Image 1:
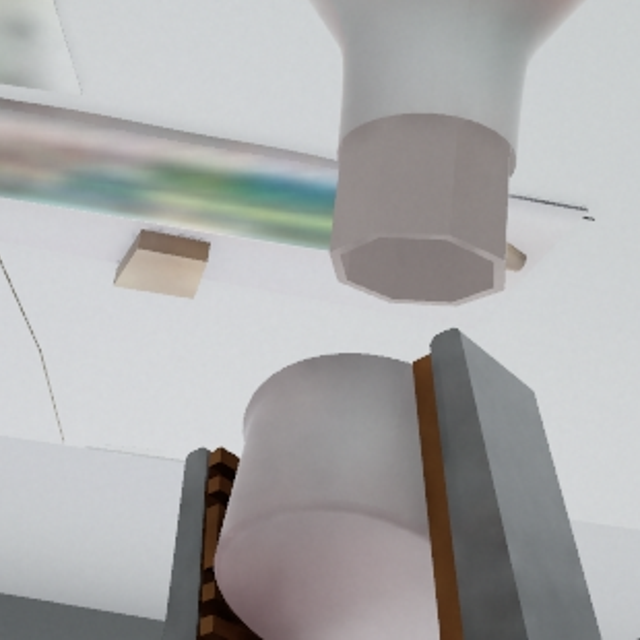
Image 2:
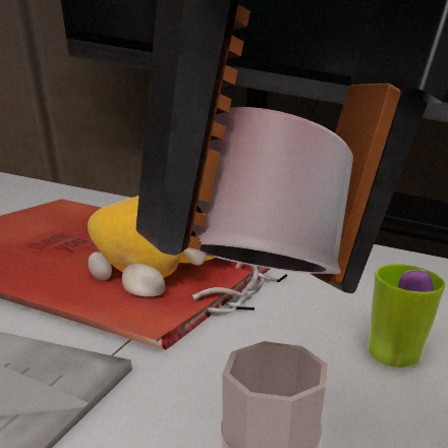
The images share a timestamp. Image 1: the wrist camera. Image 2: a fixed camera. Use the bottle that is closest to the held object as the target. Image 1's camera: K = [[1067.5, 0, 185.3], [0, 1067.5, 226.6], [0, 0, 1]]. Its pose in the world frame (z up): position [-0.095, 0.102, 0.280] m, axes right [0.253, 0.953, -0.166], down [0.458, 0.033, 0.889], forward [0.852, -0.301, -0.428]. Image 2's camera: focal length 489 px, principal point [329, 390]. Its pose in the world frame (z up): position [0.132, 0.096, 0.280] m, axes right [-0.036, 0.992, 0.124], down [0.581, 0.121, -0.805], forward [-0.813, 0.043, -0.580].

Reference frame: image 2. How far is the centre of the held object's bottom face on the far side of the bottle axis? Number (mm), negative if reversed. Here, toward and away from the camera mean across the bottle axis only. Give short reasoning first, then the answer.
Image 2: leading end at [262, 259], bottle at [276, 368]
Image 1: leading end at [365, 447], bottle at [416, 271]
Let g be the gap along the axis, d the offset away from image 2's camera, and s the offset to the right in image 2
s ≈ -4.4 mm
In image 2 it looks 21.3 mm out along the axis: 0.83 g + 0.55 d + 0.01 s = 21.3
In image 1 it looks 22.7 mm out along the axis: 0.91 g - 0.41 d - 0.09 s = 22.7
Solving: g = 25.0 mm, d = 1.1 mm
Answer: 1.1
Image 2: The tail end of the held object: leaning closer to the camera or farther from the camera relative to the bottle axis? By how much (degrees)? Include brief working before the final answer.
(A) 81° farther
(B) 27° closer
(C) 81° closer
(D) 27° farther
If it were straight, the held object would be seen about 69° from end-on
It's seen about 96° from end-on
Its tail end leans 96 - 69 = 27° farther from the camera, so its leading end points closer to the camera
Answer: D
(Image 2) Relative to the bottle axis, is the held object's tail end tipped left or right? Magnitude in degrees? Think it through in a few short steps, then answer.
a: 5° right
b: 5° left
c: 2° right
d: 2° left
Leading end at [262, 259]
20 mm back along its center line: [276, 154]
If it were straight, that would be at [266, 149]
The difference has a component of 8.8 px right
At about 5.52 px/mm, that's 8.8 / 5.52 = 1.6 mm
Its tail end leans asin(1.6 / 20) = 5° that way, so its leading end points left
Answer: a
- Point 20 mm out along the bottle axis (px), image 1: [405, 413]
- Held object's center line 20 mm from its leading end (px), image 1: [346, 579]
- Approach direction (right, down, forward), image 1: [0.17, -0.89, 0.43]
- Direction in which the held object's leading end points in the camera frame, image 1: [0.24, -0.57, 0.79]
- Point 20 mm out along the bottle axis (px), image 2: [282, 286]
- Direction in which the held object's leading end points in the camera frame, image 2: [-0.16, 0.98, 0.13]
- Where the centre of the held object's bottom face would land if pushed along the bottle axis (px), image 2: [257, 364]
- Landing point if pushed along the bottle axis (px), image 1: [382, 268]
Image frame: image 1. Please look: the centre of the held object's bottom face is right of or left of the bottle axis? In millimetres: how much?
Left, 4.5 mm
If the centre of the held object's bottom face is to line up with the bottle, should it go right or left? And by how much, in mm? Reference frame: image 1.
Right, 4.5 mm
